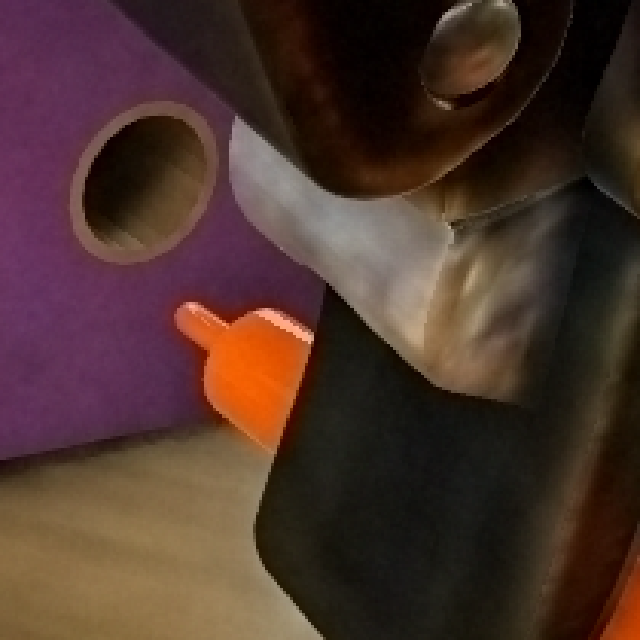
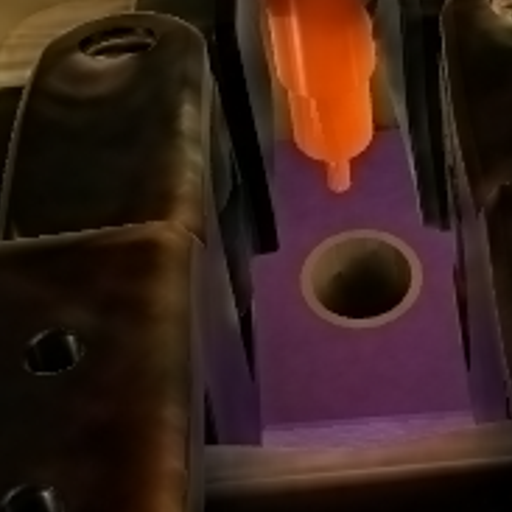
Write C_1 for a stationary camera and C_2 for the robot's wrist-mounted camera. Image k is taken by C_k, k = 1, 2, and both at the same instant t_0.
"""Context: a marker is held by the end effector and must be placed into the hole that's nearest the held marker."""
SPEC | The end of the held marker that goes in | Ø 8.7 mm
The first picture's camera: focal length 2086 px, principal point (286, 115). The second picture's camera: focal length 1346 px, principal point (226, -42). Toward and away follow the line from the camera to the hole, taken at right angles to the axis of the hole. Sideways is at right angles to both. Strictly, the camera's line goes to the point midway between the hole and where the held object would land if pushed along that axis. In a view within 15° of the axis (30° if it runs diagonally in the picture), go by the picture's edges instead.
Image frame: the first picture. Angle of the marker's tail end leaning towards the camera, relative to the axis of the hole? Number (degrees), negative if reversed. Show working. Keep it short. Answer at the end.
Leading end at (181, 311)
10 mm back along its center line: (259, 365)
If it were straight, that would be at (259, 368)
The difference has a component of 1.4 px nearer to the camera
At about 9.45 px/mm, that's 1.4 / 9.45 = 0.1 mm
Its tail end leans asin(0.1 / 10) = 1° that way, so its leading end points further from the camera
Answer: +1
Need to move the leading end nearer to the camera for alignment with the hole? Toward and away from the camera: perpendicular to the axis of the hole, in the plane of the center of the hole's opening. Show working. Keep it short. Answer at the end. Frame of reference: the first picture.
The first picture: leading end at (181, 311), hole at (145, 183)
The second picture: leading end at (340, 188), hole at (361, 277)
Let g be the gap along the axis, d the offset away from the first picture's camera, and s the offset downward in the first picture
s ≈ 6.4 mm
In the first picture it looks 7.7 mm out along the axis: 0.66 g + 0.75 d - 0.02 s = 7.7
In the second picture it looks -0.9 mm across the axis (right is positive): -0.79 d + 0.61 s = -0.9
Solving: g = 5.0 mm, d = 6.1 mm
Answer: yes
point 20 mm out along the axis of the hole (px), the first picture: (304, 288)
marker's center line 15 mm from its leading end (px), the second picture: (327, 96)
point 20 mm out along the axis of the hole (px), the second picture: (342, 154)
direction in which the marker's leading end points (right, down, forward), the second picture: [0.15, 0.76, 0.63]
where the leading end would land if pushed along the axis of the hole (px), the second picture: (344, 217)
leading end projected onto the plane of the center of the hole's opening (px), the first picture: (145, 285)
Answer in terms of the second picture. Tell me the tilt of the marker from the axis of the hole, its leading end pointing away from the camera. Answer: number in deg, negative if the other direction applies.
+1
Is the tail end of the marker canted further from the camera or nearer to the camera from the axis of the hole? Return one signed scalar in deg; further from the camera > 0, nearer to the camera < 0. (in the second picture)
-1
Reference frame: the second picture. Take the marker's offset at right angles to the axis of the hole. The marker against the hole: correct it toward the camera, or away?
toward the camera
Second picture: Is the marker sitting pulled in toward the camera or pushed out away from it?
Pushed out away from the camera, 8.8 mm.
